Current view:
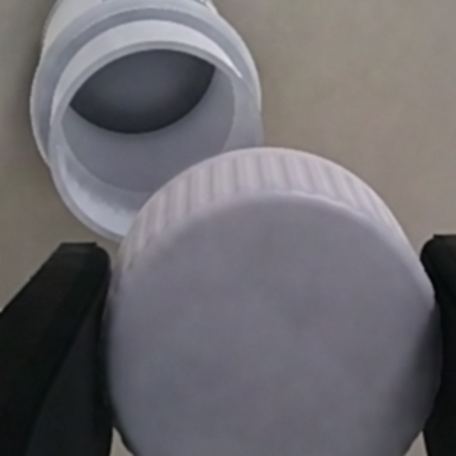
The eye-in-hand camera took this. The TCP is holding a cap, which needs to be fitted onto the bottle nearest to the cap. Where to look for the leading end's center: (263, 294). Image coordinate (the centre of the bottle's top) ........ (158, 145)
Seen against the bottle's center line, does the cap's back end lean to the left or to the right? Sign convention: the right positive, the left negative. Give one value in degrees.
-5
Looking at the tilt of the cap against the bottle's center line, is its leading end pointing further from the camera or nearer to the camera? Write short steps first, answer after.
If it were straight, the cap would be seen about 27° from end-on
It's seen about 21° from end-on
Its back end leans 27 - 21 = 6° nearer to the camera, so its leading end points further from the camera
Final answer: Further
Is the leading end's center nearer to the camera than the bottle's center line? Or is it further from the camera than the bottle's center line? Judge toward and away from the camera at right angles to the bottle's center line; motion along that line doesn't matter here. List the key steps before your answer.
Leading end at (263, 294), bottle at (158, 145)
Gap along the axis ≈ 30.1 mm
Pushed straight on, it lands at (228, 205)
Its miss has a component of 79.5 px further from the camera
Scale that way ≈ 6.54 px/mm
Offset = 79.5 / 6.54 = 12.2 mm
Final answer: Further
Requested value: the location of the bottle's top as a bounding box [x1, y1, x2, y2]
[48, 40, 263, 247]
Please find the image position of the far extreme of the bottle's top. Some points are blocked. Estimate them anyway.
(190, 241)
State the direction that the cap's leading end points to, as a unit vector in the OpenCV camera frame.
[-0.07, -0.08, 0.99]
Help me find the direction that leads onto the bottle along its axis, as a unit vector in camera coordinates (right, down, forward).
[-0.19, -0.15, 0.97]
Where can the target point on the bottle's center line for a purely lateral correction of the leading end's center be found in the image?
(177, 222)
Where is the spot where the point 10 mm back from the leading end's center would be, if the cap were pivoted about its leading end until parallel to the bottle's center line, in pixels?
(279, 333)
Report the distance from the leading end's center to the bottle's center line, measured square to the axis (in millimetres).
14.0 mm
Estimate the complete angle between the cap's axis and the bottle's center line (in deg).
8 deg
